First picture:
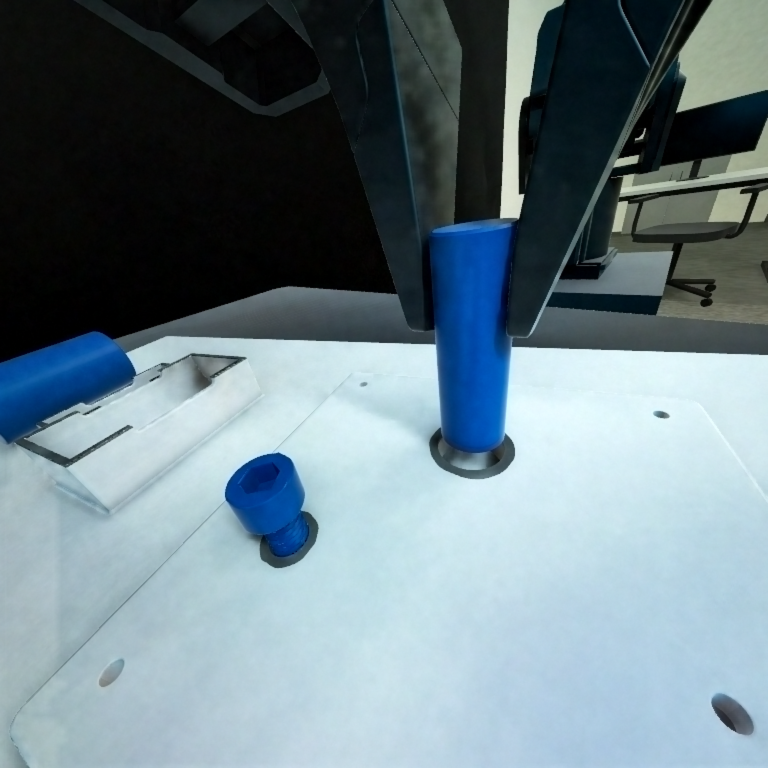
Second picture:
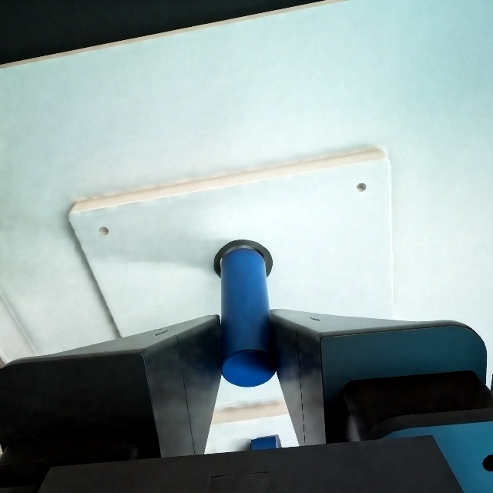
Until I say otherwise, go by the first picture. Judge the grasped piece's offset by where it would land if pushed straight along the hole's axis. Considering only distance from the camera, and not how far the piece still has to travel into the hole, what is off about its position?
It is too far from the camera
